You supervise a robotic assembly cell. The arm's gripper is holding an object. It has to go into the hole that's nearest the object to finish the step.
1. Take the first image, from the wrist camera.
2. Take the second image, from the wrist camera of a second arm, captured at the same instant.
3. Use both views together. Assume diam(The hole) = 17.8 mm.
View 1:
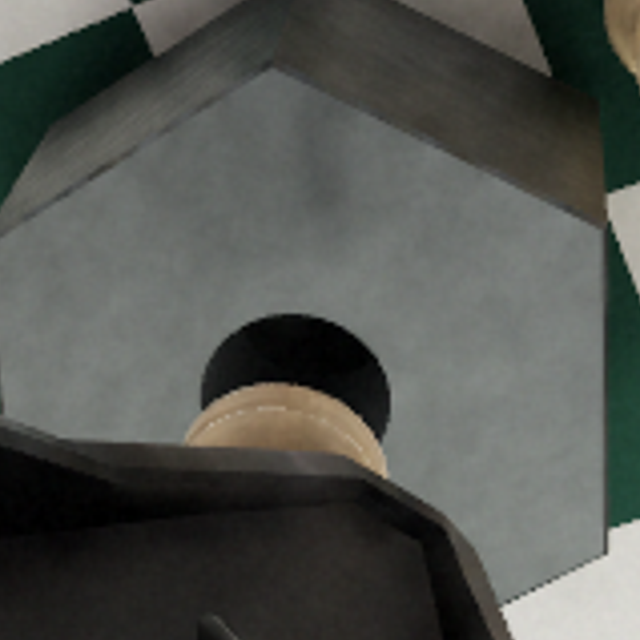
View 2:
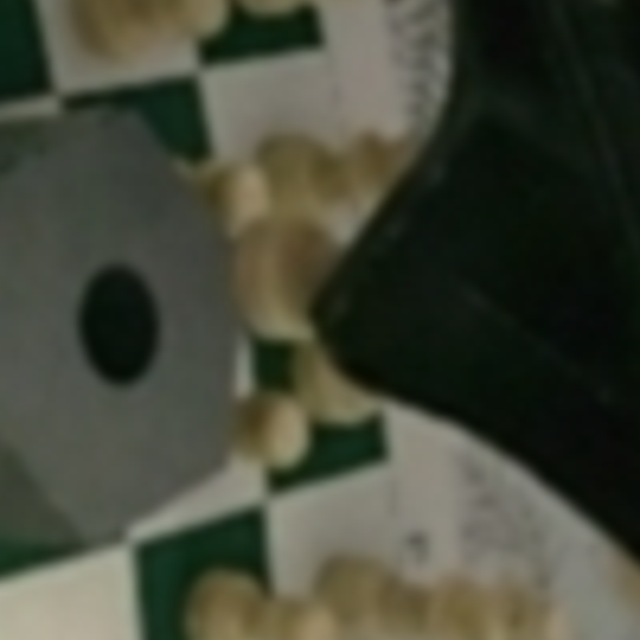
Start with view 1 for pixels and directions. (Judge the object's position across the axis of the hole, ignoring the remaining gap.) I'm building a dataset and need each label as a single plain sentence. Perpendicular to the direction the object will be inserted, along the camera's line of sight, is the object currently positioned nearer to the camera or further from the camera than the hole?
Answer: It is positioned nearer to the camera.

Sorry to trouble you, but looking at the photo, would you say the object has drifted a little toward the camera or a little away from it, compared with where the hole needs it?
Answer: toward
